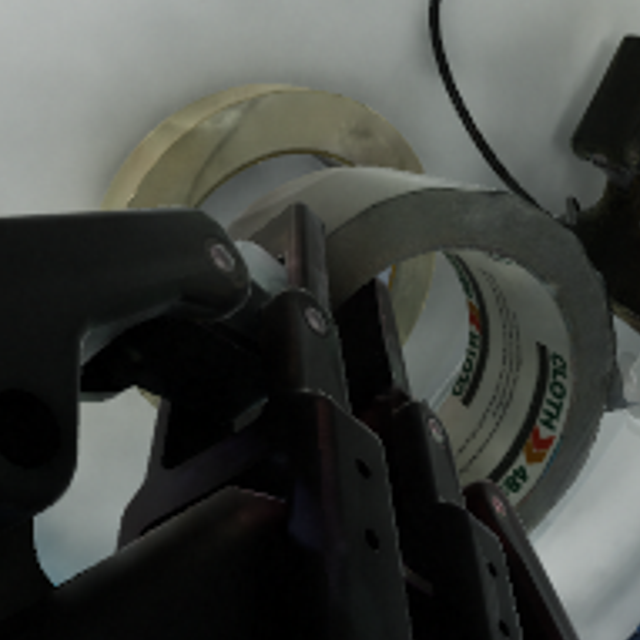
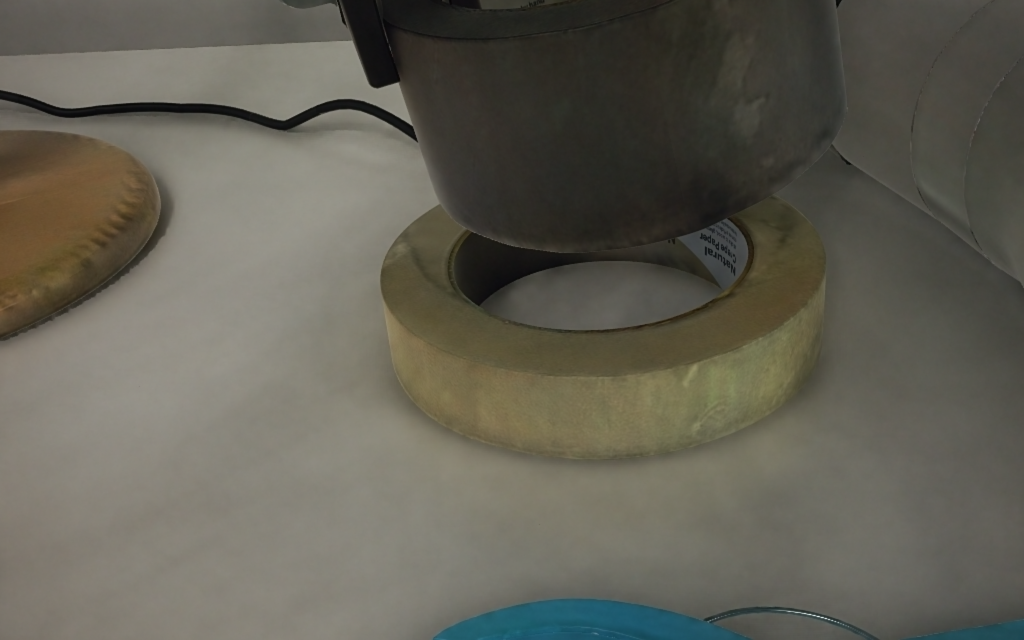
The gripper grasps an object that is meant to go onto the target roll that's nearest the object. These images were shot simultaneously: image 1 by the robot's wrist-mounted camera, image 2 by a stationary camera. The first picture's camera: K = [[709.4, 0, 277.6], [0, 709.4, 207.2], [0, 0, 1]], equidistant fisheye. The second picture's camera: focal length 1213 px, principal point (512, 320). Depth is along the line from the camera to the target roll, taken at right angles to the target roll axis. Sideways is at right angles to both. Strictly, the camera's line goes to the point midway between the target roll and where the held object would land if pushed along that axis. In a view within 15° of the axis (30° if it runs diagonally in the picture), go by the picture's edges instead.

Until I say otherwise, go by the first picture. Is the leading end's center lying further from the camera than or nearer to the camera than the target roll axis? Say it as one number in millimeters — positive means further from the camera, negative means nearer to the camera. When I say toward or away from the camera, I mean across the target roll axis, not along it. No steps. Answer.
9

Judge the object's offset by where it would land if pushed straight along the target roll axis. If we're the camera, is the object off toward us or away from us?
away from us

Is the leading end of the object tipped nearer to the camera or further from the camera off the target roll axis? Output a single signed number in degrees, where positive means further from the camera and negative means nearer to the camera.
10.8

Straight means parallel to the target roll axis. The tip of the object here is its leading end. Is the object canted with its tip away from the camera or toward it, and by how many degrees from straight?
Tip away from the camera, 10.8°

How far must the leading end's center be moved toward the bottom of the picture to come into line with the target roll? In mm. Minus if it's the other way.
-7

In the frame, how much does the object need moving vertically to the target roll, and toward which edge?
7 mm, toward the top edge

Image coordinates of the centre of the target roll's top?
(290, 276)

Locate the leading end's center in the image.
(350, 350)

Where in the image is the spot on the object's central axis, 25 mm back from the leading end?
(390, 381)

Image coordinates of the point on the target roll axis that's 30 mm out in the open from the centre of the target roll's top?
(339, 310)

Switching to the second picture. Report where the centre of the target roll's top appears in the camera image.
(598, 251)

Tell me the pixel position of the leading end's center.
(634, 136)

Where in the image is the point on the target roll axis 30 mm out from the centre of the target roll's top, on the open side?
(592, 146)

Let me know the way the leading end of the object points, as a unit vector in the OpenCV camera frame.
[0.25, 0.79, 0.55]

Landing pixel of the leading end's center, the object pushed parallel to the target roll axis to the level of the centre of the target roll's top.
(638, 256)

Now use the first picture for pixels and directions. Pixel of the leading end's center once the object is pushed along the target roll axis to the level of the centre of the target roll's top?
(295, 308)

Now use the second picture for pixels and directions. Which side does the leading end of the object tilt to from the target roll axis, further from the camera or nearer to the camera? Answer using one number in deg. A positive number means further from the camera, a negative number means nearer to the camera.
4.3

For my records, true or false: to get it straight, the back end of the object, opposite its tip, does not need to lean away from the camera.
False
